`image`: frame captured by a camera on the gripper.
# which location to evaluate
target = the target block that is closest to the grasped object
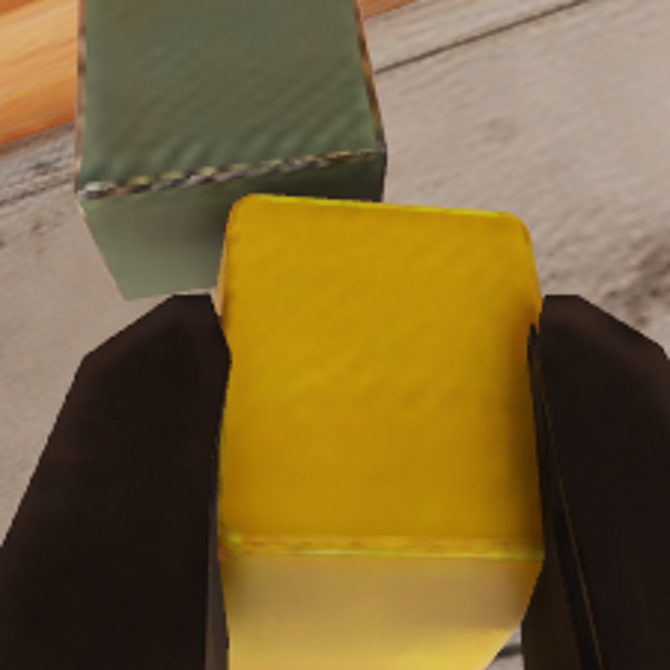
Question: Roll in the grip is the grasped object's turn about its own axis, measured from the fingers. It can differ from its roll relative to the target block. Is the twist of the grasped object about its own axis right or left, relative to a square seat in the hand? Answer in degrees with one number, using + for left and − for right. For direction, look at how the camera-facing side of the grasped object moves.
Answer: -8

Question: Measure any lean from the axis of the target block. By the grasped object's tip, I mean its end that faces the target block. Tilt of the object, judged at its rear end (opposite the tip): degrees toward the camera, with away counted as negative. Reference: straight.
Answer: 11°

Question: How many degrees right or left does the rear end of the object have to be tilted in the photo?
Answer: 7° right.

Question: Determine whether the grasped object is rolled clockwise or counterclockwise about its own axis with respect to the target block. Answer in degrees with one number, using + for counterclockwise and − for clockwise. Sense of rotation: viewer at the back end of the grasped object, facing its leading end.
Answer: -10

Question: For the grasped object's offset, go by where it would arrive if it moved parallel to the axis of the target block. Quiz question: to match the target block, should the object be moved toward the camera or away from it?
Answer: Toward it

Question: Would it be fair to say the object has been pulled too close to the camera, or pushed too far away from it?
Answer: pushed

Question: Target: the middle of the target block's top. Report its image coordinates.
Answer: x=243, y=235

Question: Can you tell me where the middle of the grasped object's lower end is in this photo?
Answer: x=356, y=280

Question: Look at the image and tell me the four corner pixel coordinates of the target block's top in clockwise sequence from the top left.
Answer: x=69, y=196, x=390, y=151, x=379, y=265, x=118, y=306

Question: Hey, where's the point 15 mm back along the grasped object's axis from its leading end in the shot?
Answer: x=361, y=434

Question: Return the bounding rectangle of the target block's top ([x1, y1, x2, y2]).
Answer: [69, 151, 390, 306]

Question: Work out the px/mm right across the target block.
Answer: 9.7

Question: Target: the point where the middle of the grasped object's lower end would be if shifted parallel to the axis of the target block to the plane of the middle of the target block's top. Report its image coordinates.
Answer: x=348, y=224

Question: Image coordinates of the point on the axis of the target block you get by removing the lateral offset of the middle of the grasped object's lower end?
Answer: x=248, y=292
